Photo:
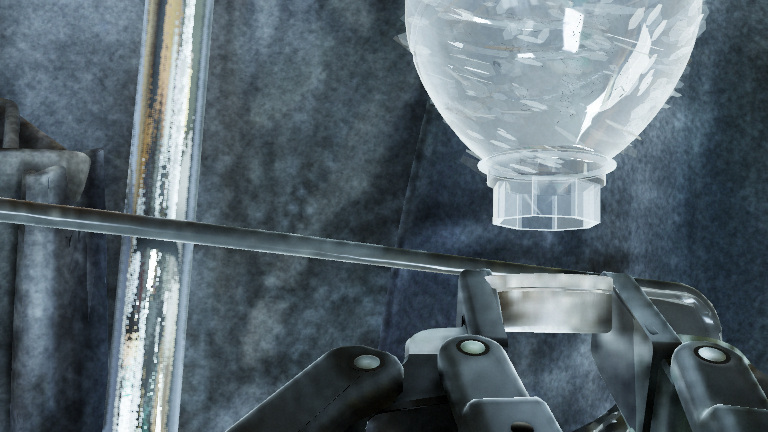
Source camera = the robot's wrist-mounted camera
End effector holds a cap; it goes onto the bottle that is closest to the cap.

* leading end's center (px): (546, 278)
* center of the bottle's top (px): (544, 223)
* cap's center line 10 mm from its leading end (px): (546, 323)
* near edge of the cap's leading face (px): (546, 273)
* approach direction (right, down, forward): [0.04, -0.99, 0.15]
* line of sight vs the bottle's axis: 81.4 degrees
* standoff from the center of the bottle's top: 11.4 mm
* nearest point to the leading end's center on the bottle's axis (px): (544, 275)
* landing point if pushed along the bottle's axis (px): (546, 227)

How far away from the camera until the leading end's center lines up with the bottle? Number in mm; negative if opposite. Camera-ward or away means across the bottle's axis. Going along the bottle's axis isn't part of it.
-6.8

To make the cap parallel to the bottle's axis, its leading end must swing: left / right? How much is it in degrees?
1.3 degrees right

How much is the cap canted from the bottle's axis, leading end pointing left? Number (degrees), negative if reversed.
1.3
